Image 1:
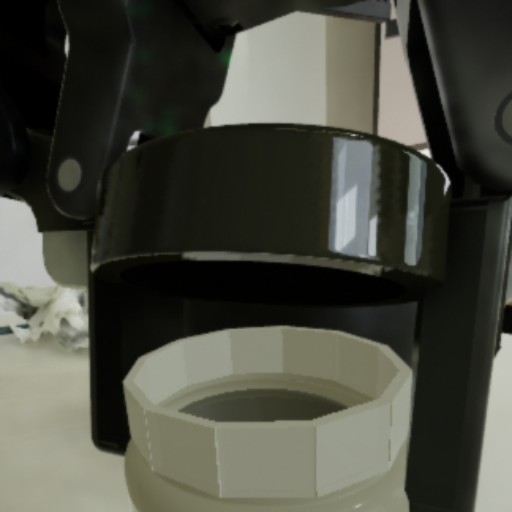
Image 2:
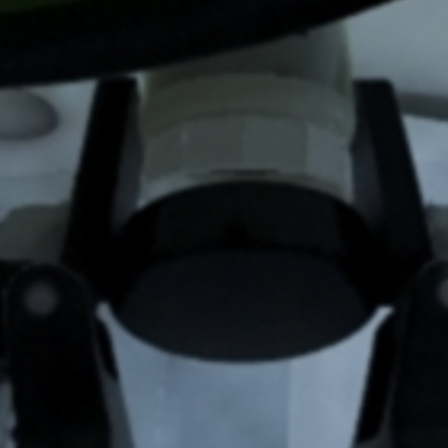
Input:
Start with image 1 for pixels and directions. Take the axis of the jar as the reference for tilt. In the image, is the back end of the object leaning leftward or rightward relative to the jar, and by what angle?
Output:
Rightward, 7°

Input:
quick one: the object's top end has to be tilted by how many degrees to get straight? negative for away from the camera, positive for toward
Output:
+19°
